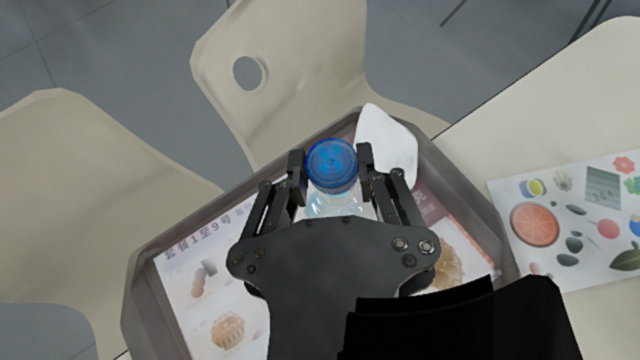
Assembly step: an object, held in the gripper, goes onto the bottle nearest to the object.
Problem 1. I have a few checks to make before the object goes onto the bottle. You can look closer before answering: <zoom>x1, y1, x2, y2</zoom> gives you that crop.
<zoom>270, 110, 370, 210</zoom>
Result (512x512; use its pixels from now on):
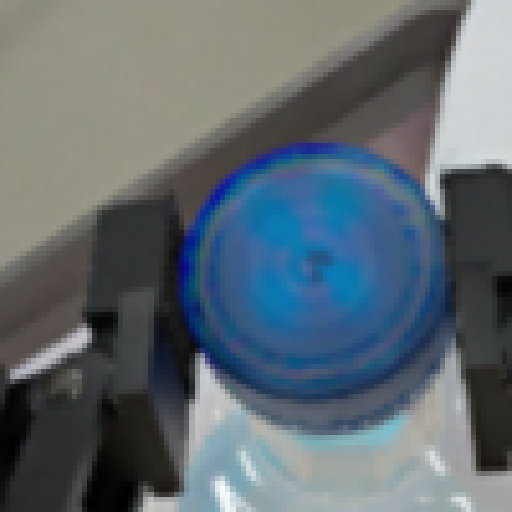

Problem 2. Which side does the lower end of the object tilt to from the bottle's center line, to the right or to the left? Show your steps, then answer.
Lower end at (329, 312)
10 mm back along its center line: (319, 285)
If it were straight, that would be at (326, 280)
The difference has a component of 7.4 px to the left
At about 8.68 px/mm, that's 7.4 / 8.68 = 0.9 mm
Its top leans asin(0.9 / 10) = 5° that way, so its lower end points to the right
Answer: right

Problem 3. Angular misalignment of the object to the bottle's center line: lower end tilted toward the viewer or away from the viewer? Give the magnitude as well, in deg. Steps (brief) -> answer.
If it were straight, the object would be seen about 21° from end-on
It's seen about 19° from end-on
Its top leans 21 - 19 = 2° toward the viewer, so its lower end points away from the viewer
Answer: away, 2°

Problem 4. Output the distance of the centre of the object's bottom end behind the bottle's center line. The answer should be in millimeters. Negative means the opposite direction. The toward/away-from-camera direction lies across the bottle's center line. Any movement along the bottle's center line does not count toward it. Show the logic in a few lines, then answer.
Lower end at (329, 312), bottle at (342, 365)
Gap along the axis ≈ 9.5 mm
Pushed straight on, it lands at (331, 339)
Its miss has a component of 27.1 px away from the viewer
Scale that way ≈ 7.42 px/mm
Offset = 27.1 / 7.42 = 3.7 mm
Answer: 3.7
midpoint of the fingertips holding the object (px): (315, 219)
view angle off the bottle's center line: 19°
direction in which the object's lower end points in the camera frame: [0.16, 0.29, 0.95]
